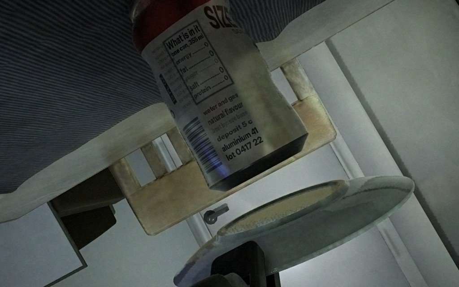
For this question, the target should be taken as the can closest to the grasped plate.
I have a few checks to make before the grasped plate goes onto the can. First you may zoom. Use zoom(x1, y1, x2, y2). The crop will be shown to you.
zoom(180, 77, 390, 287)
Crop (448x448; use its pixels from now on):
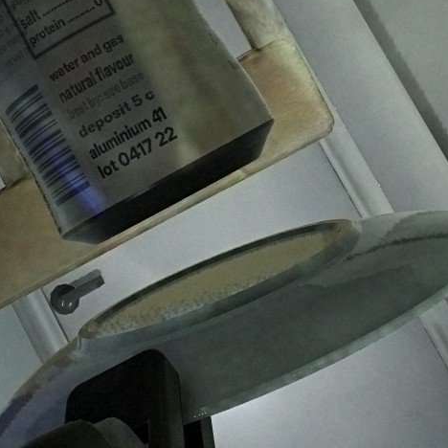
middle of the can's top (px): (173, 203)
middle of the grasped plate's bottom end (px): (212, 275)
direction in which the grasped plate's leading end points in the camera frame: [-0.39, -0.92, 0.06]
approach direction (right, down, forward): [-0.47, -0.88, 0.10]
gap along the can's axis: 21.7 mm
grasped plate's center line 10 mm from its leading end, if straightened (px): (230, 309)
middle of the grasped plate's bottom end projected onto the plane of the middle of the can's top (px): (173, 203)
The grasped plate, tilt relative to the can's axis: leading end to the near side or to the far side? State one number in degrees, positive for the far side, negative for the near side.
-2
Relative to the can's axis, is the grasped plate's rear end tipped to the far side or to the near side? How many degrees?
far side, 2°
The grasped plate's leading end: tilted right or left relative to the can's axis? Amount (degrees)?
right, 5°
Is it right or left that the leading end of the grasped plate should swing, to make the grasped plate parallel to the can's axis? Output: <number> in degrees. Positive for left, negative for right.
5
